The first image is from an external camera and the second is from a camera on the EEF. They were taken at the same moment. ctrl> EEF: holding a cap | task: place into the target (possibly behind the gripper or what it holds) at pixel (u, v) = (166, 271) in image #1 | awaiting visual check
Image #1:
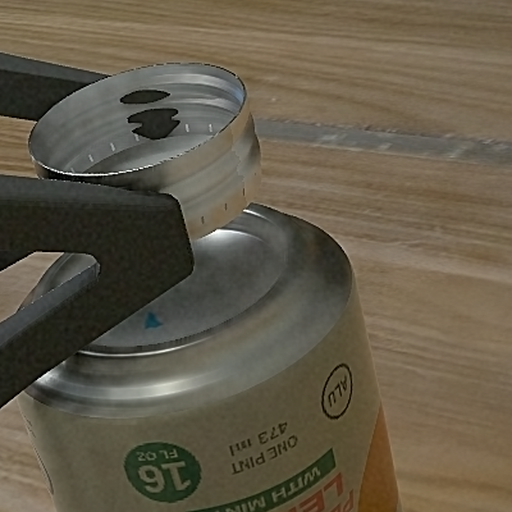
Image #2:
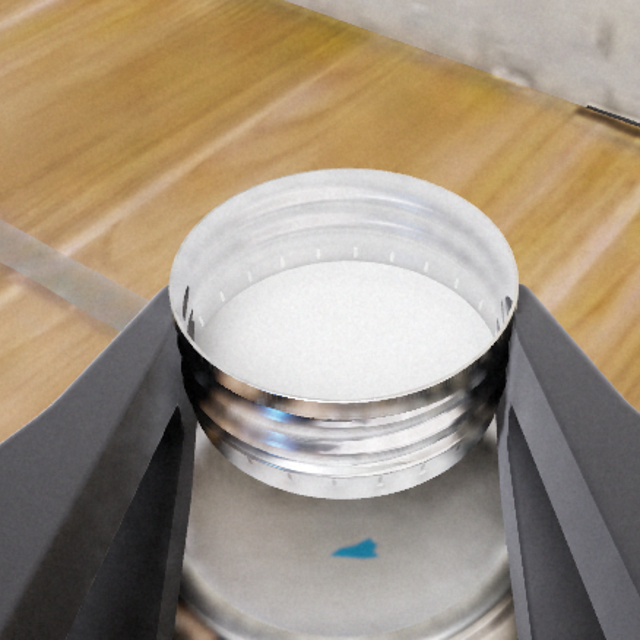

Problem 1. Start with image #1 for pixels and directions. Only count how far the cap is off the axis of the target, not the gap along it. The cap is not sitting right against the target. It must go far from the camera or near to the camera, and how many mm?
Far from the camera, by 1 mm.

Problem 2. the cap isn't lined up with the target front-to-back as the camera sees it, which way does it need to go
back, away from the camera

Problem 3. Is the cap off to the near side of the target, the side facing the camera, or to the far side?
near

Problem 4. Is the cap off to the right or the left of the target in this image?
The right
